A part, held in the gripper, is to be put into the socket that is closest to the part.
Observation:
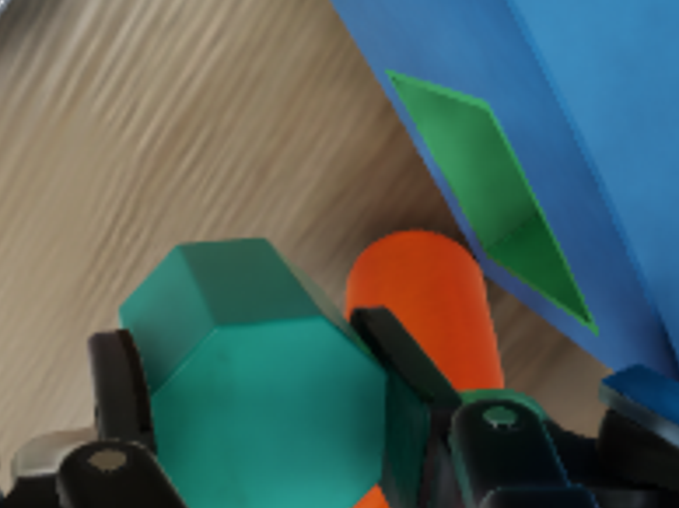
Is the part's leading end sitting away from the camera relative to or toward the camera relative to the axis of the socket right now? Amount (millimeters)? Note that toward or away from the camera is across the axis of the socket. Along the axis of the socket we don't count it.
Hard to tell from this view: probably between 8 mm toward and 2 mm away. A closer look or another angle would help.
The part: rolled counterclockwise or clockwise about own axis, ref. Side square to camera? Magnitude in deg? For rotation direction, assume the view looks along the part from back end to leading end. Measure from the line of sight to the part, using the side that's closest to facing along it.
Clockwise, 25°
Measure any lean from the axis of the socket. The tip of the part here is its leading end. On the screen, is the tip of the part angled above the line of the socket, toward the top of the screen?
Yes
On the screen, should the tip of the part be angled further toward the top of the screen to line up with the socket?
No
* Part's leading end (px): x=324, y=301
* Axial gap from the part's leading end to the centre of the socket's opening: 33 mm
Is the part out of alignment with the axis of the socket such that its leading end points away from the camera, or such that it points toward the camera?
Toward
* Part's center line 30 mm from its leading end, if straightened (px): x=166, y=403
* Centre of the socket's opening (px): x=488, y=191
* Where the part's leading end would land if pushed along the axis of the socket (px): x=490, y=187
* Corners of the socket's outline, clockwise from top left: x=391, y=77, x=487, y=110, x=592, y=325, x=487, y=252
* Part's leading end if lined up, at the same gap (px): x=324, y=303
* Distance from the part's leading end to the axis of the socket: 3 mm
